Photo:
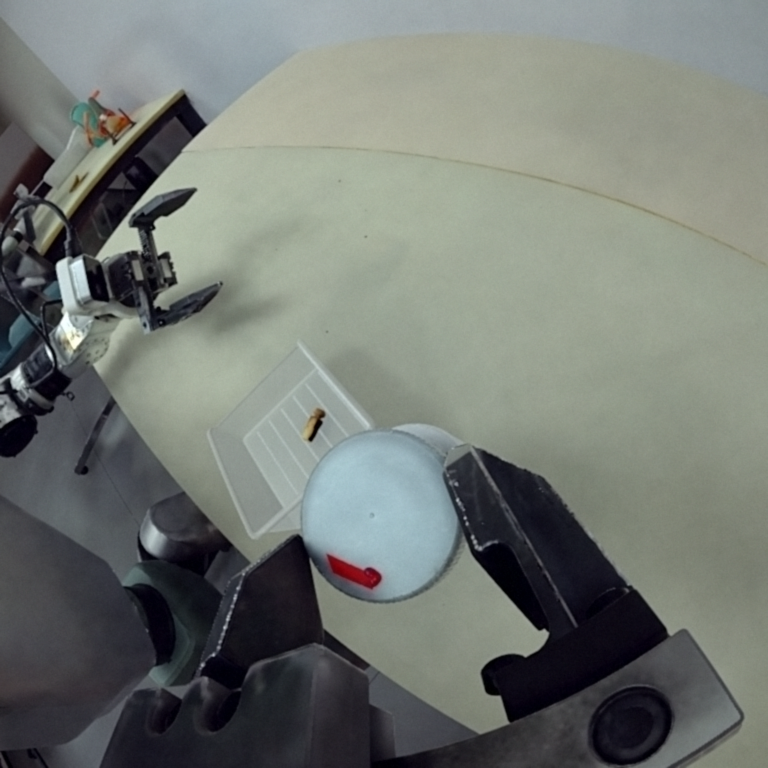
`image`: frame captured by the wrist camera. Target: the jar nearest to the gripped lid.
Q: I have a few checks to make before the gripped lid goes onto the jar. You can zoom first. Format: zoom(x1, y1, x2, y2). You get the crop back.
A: zoom(210, 360, 560, 710)
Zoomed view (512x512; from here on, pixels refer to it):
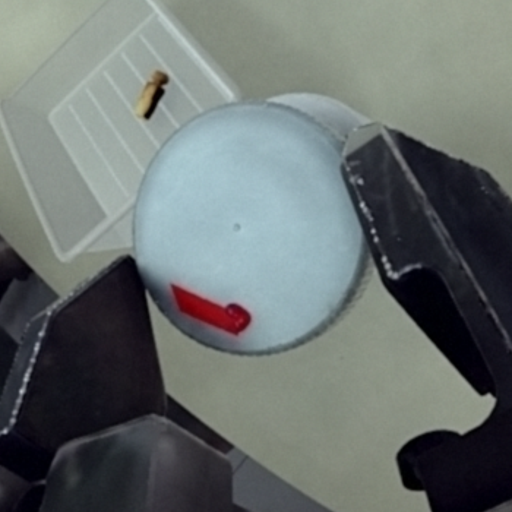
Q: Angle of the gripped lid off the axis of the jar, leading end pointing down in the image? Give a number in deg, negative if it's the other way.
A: -3.4
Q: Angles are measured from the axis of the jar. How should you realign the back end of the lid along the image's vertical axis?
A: Tilt it up
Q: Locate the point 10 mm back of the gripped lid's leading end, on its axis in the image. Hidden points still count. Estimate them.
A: (235, 227)
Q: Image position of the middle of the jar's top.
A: (290, 184)
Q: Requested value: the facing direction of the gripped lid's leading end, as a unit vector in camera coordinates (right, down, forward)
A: [0.41, 0.32, 0.86]
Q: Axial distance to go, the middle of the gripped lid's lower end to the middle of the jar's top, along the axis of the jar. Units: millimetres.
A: 17 mm
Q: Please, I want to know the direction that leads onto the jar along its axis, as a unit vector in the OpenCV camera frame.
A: [0.32, 0.37, 0.87]
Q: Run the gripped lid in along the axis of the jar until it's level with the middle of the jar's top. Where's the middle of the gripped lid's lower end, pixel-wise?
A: (280, 232)
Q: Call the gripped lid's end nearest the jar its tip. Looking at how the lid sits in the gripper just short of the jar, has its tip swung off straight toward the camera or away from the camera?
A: Its tip has swung 4.5° toward the camera.
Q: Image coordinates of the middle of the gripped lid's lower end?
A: (257, 228)
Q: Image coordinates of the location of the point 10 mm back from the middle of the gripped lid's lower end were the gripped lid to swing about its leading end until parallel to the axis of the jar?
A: (240, 225)
